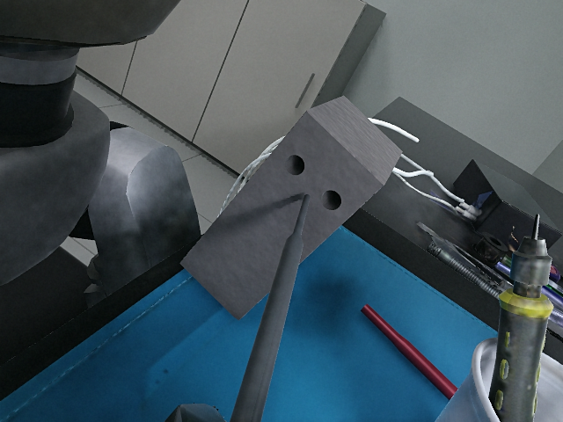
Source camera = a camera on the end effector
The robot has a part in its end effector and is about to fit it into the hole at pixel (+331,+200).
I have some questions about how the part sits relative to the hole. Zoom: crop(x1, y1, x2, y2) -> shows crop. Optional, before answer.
crop(260, 140, 370, 250)
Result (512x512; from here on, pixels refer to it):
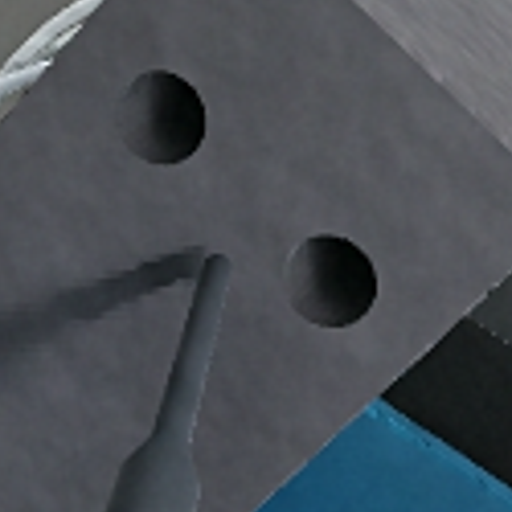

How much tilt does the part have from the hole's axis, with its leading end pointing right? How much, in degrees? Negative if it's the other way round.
-11

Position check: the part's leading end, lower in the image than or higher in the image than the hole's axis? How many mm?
Higher, 2 mm

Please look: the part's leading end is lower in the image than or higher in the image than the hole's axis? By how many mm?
Higher, 2 mm

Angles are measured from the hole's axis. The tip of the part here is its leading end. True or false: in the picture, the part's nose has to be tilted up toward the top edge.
False

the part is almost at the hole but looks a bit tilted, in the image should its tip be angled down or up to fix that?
its tip should be angled down.

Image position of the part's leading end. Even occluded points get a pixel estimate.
[217, 267]

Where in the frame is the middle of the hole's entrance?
[329, 281]

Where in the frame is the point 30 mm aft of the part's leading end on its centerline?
[164, 462]

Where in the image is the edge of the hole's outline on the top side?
[331, 235]

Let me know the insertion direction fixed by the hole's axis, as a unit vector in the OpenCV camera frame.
[0.36, -0.33, 0.87]

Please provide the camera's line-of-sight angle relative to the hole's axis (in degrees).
24 deg

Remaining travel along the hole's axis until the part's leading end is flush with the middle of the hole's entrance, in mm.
4 mm

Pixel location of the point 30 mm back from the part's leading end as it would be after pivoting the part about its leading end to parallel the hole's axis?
[82, 399]

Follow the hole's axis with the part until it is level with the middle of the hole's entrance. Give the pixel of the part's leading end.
[232, 252]
